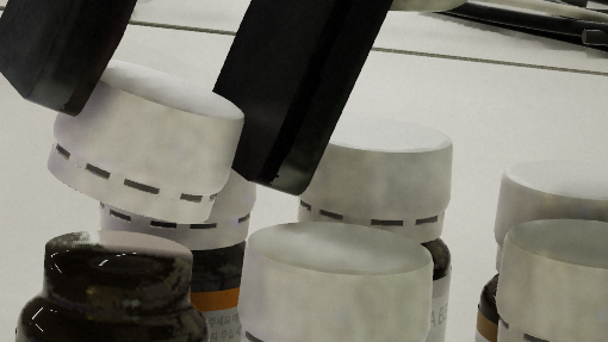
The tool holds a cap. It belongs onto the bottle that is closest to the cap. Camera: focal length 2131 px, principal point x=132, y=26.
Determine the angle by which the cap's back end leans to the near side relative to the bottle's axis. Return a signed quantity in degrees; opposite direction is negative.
-1
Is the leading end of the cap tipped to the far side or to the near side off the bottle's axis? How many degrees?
1 degree to the near side
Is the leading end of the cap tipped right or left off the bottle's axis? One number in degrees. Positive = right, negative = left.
-14
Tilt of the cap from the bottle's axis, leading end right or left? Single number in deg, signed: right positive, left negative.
-14
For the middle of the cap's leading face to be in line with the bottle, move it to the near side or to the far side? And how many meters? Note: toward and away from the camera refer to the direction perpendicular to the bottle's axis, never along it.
0.002 m to the far side
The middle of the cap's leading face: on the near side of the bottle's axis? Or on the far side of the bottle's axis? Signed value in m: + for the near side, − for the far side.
0.002
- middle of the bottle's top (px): x=119, y=251
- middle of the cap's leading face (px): x=127, y=190
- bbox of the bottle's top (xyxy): [45, 230, 193, 273]
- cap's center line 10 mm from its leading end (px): x=153, y=113
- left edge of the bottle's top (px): x=44, y=245
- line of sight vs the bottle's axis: 74 degrees
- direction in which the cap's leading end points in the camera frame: [-0.31, 0.94, 0.15]
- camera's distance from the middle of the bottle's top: 26.3 cm
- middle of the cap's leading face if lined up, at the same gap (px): x=123, y=185
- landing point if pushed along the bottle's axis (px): x=122, y=256
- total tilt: 14 degrees
